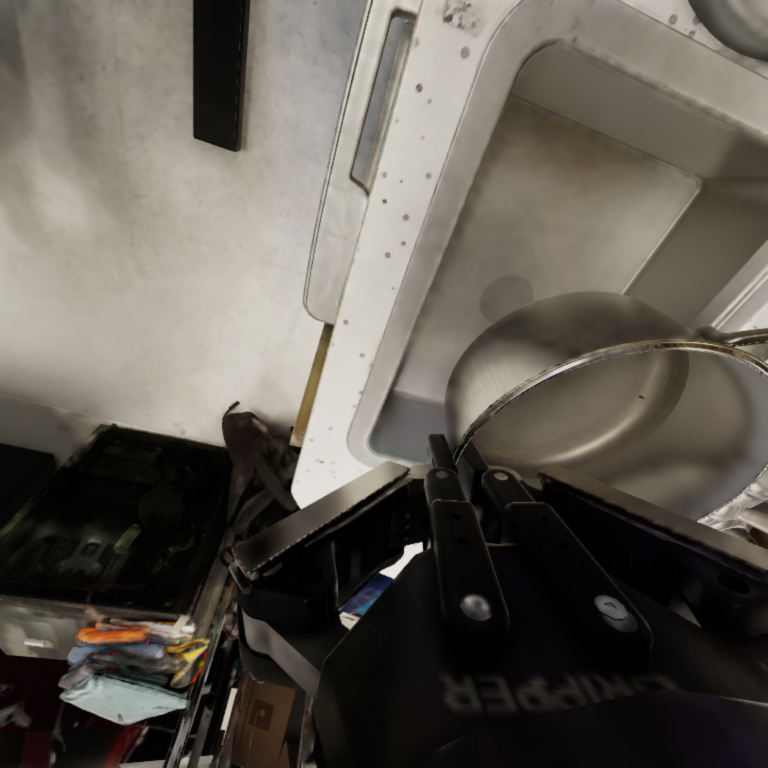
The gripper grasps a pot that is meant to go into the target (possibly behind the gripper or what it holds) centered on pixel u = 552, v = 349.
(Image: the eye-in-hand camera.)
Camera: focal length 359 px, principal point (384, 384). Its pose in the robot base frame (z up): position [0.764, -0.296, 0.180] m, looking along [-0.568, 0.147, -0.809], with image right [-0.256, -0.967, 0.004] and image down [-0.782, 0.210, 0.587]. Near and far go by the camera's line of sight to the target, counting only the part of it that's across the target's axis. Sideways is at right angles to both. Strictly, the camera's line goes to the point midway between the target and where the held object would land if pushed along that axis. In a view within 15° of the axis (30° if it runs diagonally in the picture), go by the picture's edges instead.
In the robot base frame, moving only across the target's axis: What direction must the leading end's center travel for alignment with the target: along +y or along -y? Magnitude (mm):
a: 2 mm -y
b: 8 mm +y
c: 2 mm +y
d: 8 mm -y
d
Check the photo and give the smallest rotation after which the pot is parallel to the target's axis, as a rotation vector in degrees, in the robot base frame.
[1, 1, 0]
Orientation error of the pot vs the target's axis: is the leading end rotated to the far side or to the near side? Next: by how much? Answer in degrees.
Near side, 0.3°
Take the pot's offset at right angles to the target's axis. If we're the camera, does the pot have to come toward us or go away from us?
toward us
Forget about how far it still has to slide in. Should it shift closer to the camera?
Yes
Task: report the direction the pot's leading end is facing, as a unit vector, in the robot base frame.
[0.01, -0.02, -1.00]
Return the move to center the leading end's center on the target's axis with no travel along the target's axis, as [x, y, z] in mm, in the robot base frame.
[11.6, -7.9, 0.0]
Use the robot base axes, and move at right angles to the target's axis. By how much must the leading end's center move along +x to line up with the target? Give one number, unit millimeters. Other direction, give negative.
12
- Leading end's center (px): (549, 386)
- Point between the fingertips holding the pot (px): (447, 452)
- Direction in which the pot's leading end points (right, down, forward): [0.01, -0.60, 0.80]
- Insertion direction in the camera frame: [0.00, -0.59, 0.81]
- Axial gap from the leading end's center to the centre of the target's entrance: 18 mm
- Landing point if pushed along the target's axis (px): (538, 369)
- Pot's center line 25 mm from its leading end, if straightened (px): (568, 417)
